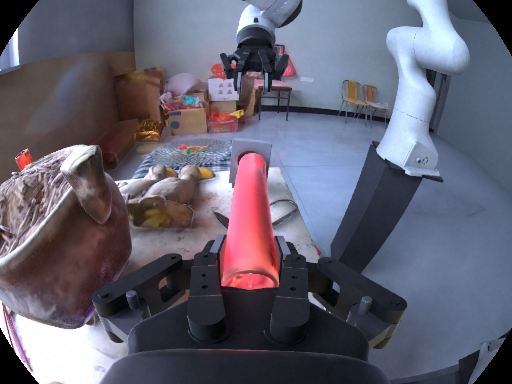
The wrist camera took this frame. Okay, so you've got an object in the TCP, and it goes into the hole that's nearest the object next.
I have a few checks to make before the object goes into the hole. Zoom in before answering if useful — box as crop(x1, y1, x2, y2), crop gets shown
crop(200, 120, 300, 220)
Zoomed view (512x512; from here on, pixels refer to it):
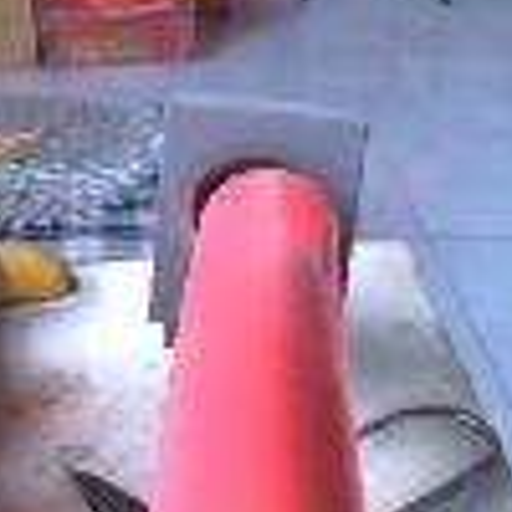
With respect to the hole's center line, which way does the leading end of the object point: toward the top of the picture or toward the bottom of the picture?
up
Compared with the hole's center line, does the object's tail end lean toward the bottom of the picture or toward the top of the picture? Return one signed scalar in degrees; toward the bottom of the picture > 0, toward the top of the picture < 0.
11
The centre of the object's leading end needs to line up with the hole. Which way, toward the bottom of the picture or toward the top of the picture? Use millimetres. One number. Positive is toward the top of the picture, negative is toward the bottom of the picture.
-0.1
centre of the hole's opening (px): (255, 224)
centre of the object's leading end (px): (268, 230)
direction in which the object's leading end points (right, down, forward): [-0.01, -0.51, 0.86]
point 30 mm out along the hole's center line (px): (253, 249)
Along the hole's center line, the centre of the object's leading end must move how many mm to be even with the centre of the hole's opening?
Hard to tell from nearly end-on: probably 2 to 32 mm. A side view would settle it.
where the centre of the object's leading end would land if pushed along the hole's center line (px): (268, 224)
